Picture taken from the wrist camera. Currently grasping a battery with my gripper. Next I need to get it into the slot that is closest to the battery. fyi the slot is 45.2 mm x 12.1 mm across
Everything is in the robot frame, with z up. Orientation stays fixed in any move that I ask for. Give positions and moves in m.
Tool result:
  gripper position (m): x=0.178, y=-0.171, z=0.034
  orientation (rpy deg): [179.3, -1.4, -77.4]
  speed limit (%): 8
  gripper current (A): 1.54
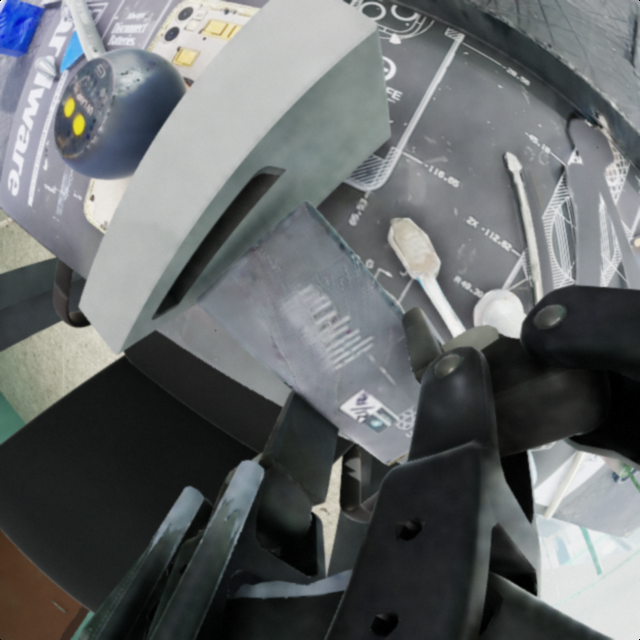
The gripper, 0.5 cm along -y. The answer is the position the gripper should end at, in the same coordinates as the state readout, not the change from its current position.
x=0.178, y=-0.176, z=0.034
